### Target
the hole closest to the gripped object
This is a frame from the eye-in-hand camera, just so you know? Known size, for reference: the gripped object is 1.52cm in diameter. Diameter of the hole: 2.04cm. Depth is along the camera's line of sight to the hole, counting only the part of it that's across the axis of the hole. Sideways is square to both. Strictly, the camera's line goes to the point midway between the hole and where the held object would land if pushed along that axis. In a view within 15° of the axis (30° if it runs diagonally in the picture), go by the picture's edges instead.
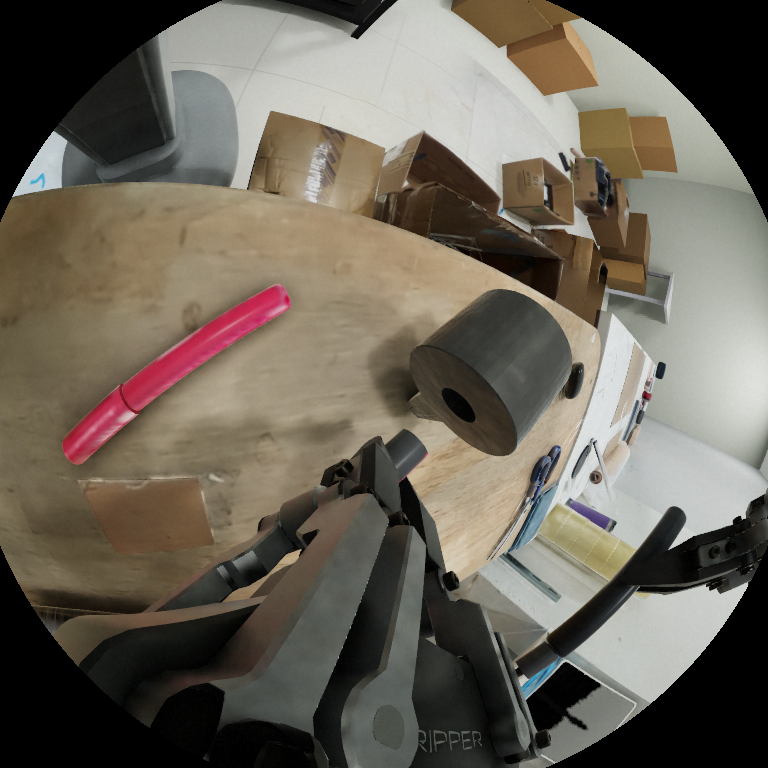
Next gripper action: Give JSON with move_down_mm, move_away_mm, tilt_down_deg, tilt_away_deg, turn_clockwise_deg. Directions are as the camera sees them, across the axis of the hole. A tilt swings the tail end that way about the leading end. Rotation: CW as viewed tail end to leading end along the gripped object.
{"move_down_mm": 1.2, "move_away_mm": 3.5, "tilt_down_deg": -1, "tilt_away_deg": 6, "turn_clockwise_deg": 0}
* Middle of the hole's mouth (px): (458, 405)
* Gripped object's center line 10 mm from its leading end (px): (397, 459)
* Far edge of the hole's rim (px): (452, 411)
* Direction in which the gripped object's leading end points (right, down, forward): [0.73, -0.59, 0.36]
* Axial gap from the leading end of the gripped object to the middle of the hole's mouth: 27.0 mm
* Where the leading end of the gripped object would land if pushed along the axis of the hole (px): (458, 401)
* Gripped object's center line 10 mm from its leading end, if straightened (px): (396, 459)
